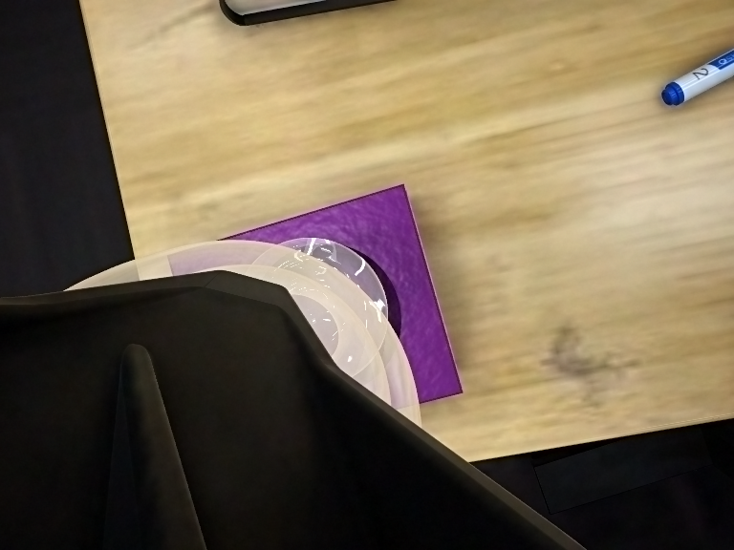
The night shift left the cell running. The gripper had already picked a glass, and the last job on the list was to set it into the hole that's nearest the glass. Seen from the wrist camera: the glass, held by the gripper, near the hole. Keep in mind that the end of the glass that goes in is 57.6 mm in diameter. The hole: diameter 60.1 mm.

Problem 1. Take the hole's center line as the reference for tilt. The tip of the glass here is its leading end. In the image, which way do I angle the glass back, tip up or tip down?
Tip down
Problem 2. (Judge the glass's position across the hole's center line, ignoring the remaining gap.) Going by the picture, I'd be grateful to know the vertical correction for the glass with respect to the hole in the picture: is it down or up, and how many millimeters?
Down, 3.8 mm
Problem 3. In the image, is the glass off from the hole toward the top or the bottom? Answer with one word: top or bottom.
top
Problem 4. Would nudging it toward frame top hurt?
Yes
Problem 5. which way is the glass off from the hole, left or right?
left
